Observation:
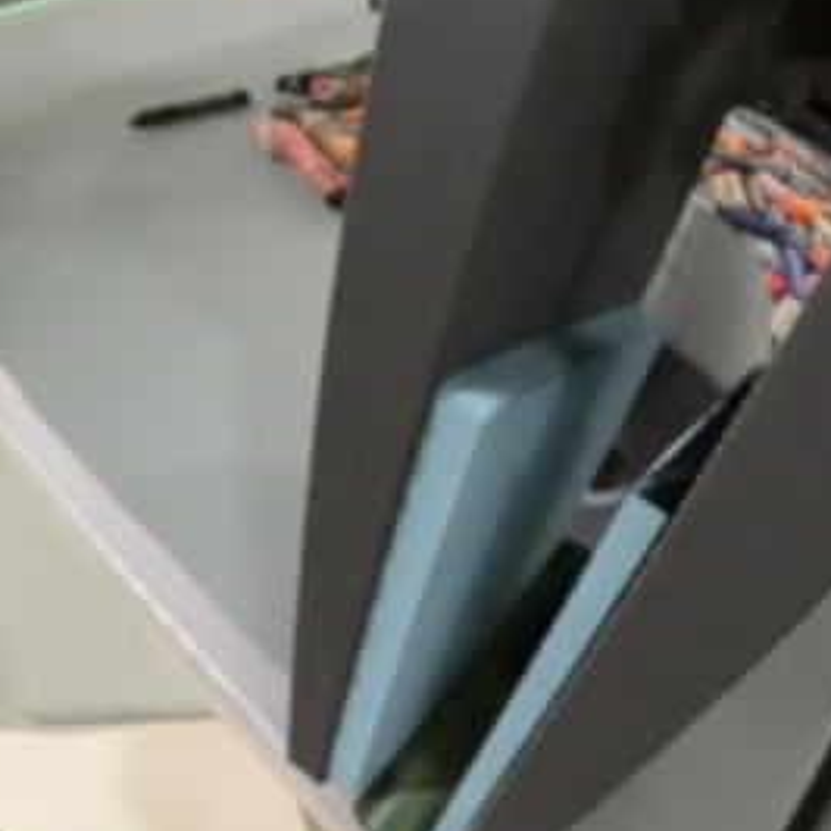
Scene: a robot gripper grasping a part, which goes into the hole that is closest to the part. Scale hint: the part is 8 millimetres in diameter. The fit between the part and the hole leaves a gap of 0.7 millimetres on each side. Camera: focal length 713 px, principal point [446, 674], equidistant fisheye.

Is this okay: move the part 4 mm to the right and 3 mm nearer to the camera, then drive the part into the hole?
No. That move goes the wrong way. Tilt the part's tail end 14.5° to the right and 19.9° nearer to the camera, pivoting on its leading end. Shift the part 4 mm to the left and 3 mm nearer to the camera. Then push it straight in.
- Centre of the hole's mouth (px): [586, 470]
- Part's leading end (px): [593, 557]
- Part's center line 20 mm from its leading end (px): [474, 715]
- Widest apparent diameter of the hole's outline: 90 px
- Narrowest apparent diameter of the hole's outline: 68 px
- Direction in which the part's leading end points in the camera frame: [0.61, -0.78, 0.16]
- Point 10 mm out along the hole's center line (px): [561, 530]
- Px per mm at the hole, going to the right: 9.5
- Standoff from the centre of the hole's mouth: 9 mm
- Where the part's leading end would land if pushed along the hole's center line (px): [613, 503]
